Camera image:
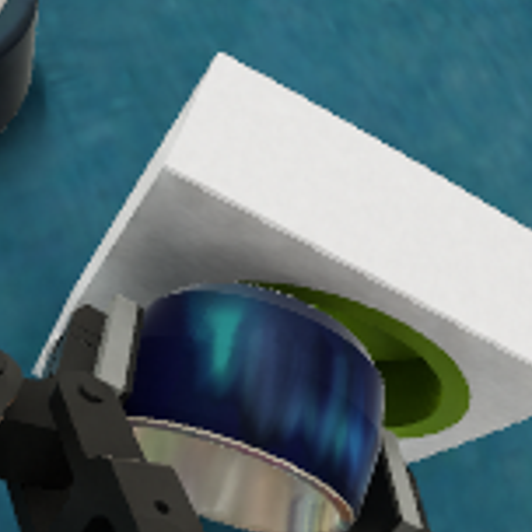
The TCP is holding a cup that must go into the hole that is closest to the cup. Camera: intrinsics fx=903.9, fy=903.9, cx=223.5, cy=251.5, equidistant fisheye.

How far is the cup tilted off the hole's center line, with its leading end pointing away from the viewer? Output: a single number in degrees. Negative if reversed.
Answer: 0

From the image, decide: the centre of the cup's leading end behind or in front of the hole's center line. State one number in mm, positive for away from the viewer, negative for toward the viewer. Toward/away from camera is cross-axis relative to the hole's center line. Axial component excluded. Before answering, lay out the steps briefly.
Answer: Leading end at x=267, y=340, hole at x=318, y=370
Gap along the axis ≈ 7.0 mm
Pushed straight in, it lands at x=276, y=315
Its miss has a component of 38.8 px toward the viewer
Scale that way ≈ 1.81 px/mm
Offset = 38.8 / 1.81 = 21.4 mm
Answer: -21.4

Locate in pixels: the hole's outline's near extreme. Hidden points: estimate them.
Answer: x=341, y=313

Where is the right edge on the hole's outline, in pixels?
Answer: x=437, y=409

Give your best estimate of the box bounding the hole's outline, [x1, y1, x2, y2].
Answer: [199, 299, 442, 428]

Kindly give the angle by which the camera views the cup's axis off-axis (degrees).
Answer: 64 deg

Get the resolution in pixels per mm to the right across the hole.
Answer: 3.9

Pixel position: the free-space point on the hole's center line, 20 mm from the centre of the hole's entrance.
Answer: x=295, y=440

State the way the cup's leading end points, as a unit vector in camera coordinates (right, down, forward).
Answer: [0.32, -0.81, 0.50]

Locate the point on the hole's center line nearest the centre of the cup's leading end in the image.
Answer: x=310, y=394
